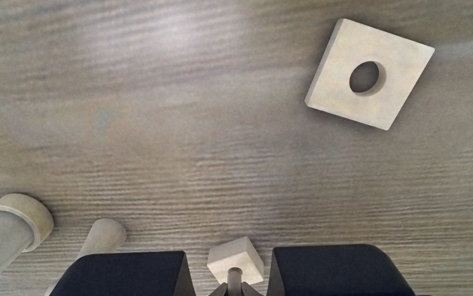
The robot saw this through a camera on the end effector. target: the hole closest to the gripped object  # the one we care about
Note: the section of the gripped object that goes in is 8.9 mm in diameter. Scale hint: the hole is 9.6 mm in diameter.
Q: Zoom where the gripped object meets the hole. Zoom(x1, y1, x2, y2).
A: zoom(170, 196, 270, 296)
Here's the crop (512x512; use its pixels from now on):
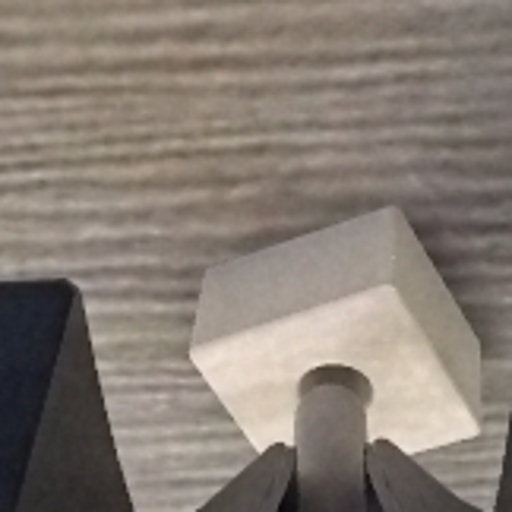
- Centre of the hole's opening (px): (335, 393)
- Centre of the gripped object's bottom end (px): (330, 419)
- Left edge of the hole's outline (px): (298, 390)
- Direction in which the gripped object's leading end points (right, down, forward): [-0.01, 0.04, 1.00]
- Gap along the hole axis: 11.7 mm
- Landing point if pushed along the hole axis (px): (337, 342)
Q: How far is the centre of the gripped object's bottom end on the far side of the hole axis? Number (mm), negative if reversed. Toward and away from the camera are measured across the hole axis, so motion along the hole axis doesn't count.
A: -9.3
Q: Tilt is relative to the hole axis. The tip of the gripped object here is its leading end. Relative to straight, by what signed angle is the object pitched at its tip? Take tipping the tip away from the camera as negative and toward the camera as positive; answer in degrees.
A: -27.7°
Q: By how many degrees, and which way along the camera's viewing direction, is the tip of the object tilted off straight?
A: 27.7° away from the camera
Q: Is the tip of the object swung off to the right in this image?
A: No.
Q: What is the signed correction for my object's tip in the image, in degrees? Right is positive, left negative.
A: 2.0°
